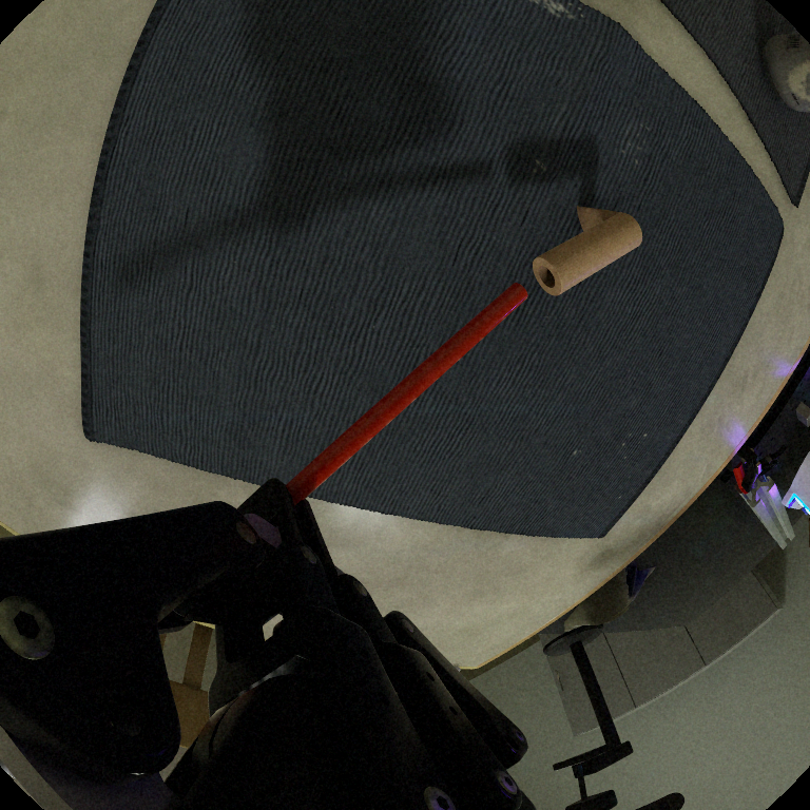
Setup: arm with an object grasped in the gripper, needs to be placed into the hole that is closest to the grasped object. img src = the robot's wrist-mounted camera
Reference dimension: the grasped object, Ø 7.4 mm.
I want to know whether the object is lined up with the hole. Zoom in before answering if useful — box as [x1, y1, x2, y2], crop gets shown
[450, 230, 580, 360]
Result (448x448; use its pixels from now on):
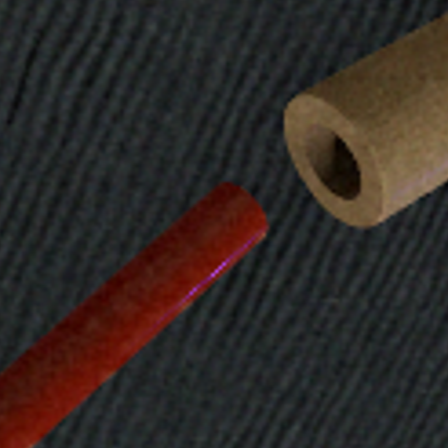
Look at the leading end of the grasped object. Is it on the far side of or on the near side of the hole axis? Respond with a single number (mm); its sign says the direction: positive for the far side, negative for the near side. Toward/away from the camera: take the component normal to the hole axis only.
0.4
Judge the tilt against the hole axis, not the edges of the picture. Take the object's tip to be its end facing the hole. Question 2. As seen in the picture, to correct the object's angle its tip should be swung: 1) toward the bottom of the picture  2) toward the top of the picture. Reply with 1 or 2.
1
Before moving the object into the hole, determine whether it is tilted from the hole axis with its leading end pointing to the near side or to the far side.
far side
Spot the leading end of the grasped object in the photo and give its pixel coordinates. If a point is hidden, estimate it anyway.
(241, 210)
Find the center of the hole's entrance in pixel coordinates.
(332, 162)
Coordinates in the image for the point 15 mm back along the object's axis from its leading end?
(148, 292)
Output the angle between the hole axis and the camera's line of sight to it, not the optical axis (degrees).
59.8
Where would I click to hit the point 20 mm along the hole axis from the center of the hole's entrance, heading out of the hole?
(191, 245)
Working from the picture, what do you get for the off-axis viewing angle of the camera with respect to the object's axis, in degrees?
57.9
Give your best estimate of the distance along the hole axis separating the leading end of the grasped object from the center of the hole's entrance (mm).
12.6
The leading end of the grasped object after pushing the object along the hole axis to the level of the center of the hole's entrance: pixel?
(328, 159)
